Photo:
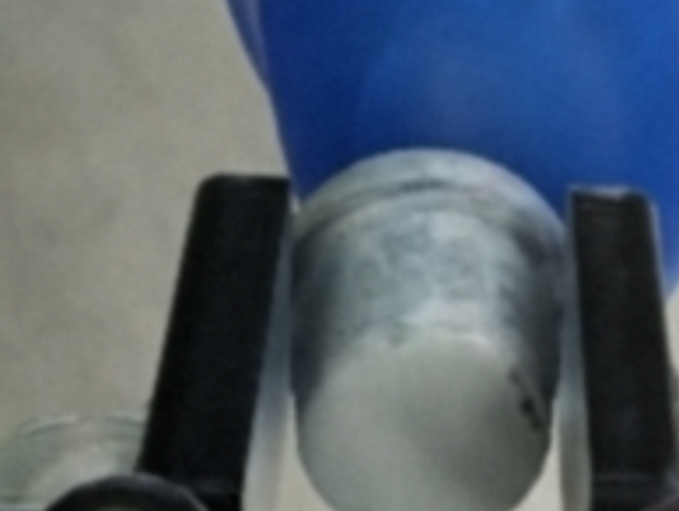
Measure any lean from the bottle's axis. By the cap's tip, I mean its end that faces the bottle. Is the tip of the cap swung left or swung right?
It's swung right.

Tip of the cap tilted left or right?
Right

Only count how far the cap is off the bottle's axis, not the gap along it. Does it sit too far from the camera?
Yes.

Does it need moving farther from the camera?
No.

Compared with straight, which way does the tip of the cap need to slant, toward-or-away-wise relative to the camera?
Away from the camera

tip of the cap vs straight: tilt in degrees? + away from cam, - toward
-4°

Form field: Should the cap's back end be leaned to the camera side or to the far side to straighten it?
The back end should be leaned 4° to the camera side.

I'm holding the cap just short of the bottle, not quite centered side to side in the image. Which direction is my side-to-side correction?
Rightward.

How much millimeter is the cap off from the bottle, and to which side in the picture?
10.0 mm to the left

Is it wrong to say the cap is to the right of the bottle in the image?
Yes
